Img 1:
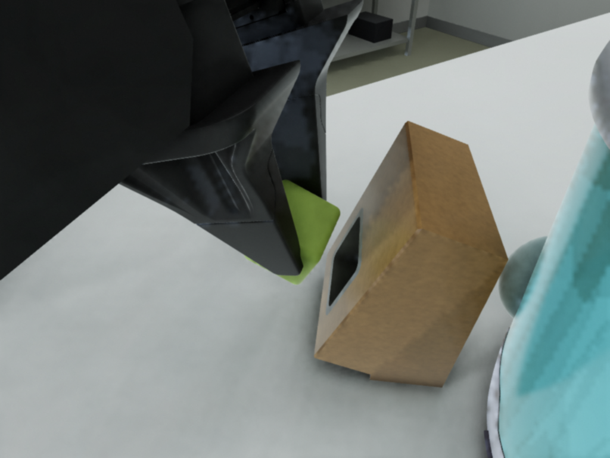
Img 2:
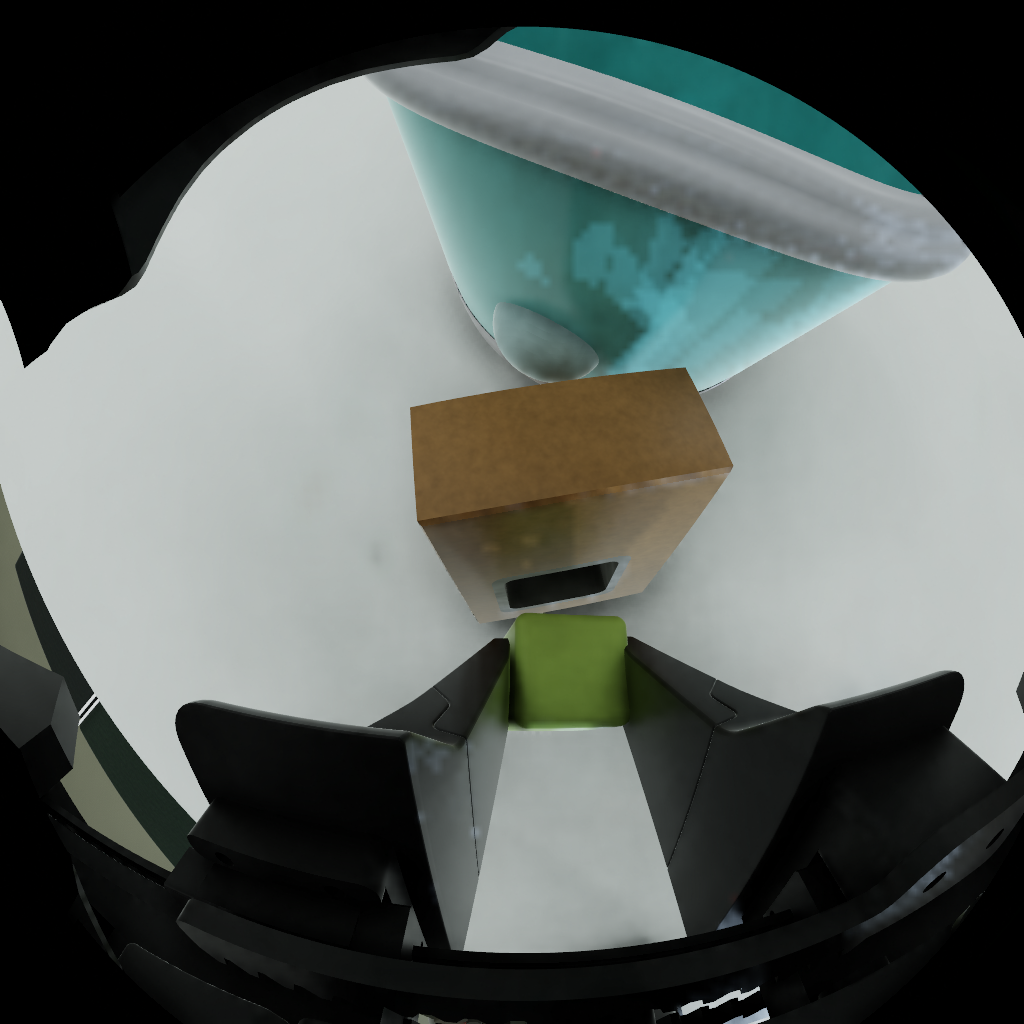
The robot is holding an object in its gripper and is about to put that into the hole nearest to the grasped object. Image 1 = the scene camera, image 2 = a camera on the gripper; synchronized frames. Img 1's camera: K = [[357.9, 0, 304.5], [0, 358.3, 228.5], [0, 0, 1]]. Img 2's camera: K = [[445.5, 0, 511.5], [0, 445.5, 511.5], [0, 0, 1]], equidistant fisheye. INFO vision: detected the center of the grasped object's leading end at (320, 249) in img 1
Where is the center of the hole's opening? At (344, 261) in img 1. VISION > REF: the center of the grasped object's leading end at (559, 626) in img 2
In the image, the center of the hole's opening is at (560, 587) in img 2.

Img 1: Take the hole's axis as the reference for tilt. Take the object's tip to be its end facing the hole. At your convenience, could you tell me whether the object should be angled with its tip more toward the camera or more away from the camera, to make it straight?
Away
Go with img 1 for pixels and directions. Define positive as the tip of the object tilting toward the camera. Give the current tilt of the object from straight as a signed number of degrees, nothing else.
4
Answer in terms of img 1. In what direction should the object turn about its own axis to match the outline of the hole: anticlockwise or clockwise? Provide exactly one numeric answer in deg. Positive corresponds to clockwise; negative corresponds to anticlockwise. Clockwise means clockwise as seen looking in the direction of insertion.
-13
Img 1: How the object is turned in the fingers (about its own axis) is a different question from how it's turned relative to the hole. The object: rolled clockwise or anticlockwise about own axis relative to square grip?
clockwise
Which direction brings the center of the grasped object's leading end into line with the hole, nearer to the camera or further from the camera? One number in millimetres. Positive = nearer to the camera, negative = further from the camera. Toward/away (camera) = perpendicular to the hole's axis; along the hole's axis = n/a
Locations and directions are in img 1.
+2
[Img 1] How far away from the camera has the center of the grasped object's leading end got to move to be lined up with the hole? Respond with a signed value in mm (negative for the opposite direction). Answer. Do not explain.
-2
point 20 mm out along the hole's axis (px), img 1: (295, 245)
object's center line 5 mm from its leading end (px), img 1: (309, 243)
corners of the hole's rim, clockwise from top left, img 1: (360, 213), (357, 268), (328, 309), (334, 255)
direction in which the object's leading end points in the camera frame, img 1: [0.88, 0.48, 0.04]
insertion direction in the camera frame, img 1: [0.94, 0.32, 0.12]
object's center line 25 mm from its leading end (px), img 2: (561, 725)
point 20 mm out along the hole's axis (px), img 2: (575, 662)
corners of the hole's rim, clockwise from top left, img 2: (503, 581), (620, 559), (604, 591), (510, 609)
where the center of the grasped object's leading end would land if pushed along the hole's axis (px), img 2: (552, 589)
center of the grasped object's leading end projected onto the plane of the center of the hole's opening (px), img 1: (344, 257)
